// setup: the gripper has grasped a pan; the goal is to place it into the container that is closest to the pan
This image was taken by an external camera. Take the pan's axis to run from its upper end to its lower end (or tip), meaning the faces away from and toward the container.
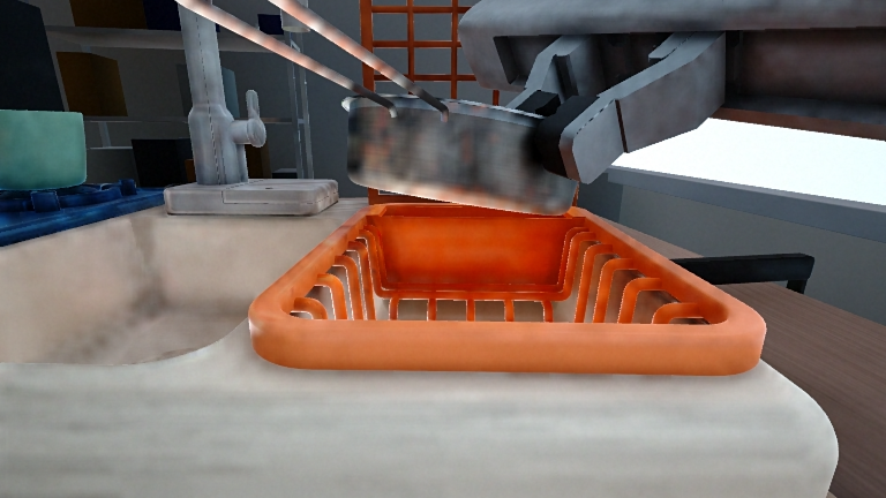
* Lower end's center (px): [456, 199]
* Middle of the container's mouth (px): [480, 237]
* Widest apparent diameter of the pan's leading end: 216 px
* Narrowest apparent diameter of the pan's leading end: 7 px
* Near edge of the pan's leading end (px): [455, 203]
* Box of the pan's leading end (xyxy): [350, 182, 563, 217]
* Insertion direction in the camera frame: [-0.01, 0.96, 0.28]
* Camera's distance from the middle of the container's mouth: 16.3 cm
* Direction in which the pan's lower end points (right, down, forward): [-0.15, 0.98, 0.16]
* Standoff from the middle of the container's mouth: 14.0 mm
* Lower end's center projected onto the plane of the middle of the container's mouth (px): [456, 232]
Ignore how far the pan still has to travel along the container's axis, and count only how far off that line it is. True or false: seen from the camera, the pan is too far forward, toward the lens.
False
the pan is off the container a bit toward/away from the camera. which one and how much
away, 7.8 mm
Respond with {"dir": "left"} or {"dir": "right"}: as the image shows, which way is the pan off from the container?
{"dir": "left"}
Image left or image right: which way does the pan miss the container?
Image left
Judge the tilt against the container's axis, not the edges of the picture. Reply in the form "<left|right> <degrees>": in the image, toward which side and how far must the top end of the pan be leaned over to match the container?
left 8
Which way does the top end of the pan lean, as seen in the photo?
Right
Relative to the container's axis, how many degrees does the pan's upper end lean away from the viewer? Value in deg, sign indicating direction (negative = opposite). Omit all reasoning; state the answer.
8
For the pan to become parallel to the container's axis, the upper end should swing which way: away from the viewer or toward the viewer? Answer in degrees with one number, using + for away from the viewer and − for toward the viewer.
-8
